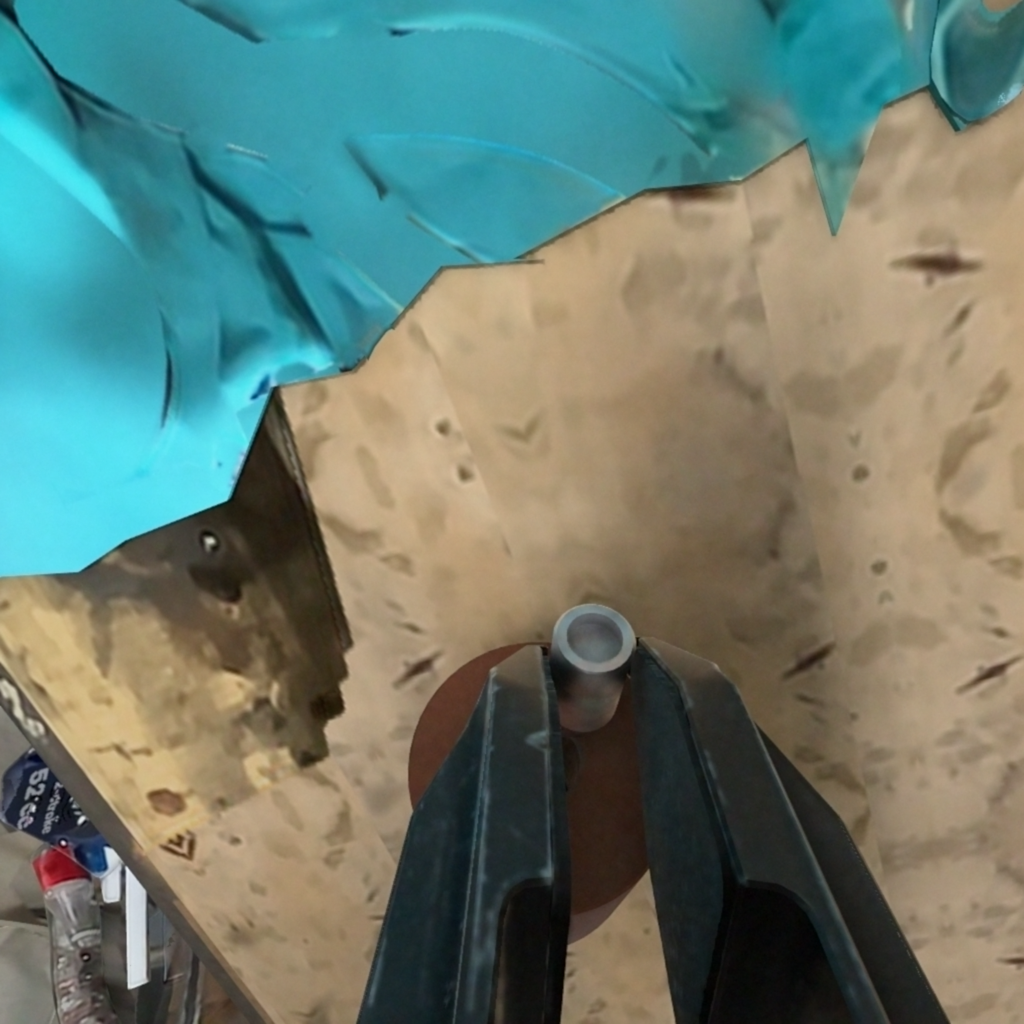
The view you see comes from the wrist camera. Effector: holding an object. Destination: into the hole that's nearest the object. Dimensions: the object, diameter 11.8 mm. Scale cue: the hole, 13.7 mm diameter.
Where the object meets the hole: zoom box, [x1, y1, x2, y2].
[460, 550, 720, 810]
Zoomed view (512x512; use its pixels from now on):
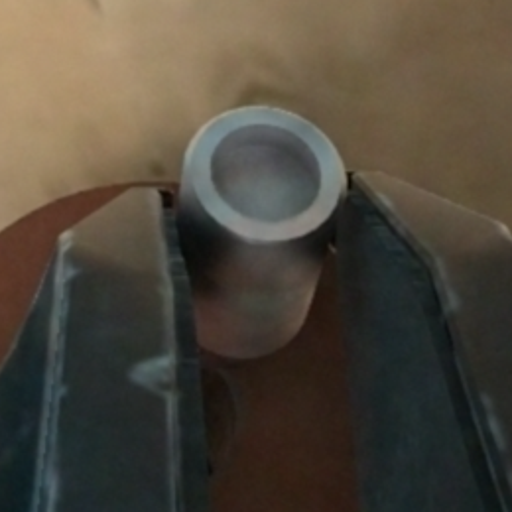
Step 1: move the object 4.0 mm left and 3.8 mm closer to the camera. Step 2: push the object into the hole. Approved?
Yes. It's already straight, so go ahead.
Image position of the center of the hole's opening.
[163, 414]
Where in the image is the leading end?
[219, 365]
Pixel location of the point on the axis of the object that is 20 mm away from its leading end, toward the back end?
[242, 266]
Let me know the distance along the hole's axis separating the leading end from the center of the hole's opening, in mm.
5.3
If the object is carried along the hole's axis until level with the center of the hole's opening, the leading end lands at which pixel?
[213, 386]
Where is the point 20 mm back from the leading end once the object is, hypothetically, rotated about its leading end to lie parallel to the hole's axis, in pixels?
[244, 269]
